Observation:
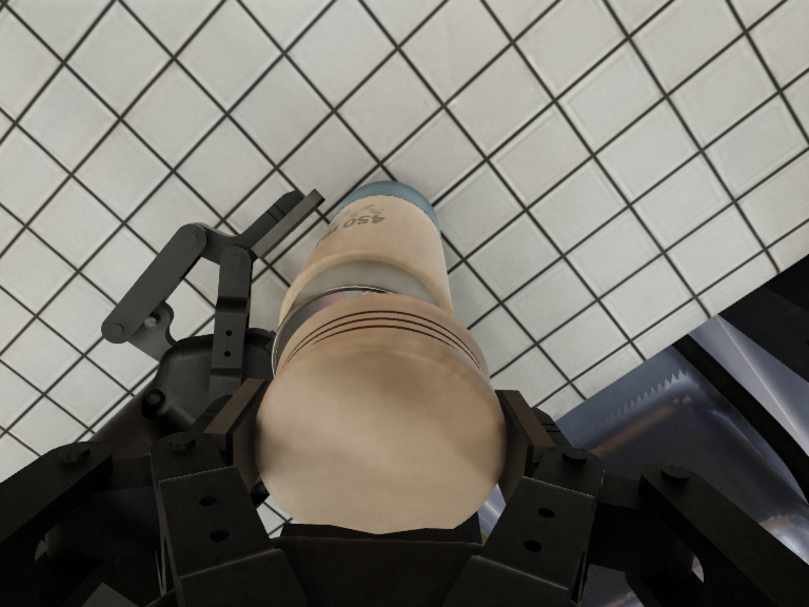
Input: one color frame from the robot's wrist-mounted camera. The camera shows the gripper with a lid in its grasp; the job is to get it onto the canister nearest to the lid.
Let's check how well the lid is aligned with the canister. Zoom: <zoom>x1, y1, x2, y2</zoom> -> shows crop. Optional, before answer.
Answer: <zoom>180, 150, 560, 530</zoom>
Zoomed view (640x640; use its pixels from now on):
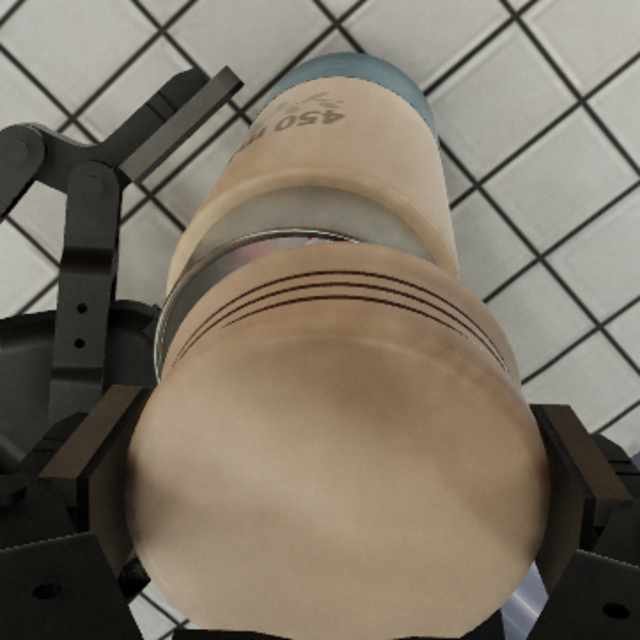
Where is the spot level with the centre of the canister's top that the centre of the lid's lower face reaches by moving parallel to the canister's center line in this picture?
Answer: (344, 383)
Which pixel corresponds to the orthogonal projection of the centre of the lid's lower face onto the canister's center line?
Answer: (298, 392)
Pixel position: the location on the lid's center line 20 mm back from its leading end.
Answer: (339, 474)
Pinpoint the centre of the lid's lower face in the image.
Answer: (341, 406)
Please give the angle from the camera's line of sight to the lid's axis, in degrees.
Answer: 32
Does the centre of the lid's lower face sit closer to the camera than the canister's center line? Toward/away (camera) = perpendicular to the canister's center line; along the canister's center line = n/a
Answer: no
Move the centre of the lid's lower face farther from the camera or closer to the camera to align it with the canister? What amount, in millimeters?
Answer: 1.8 mm closer
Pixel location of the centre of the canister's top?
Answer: (302, 368)
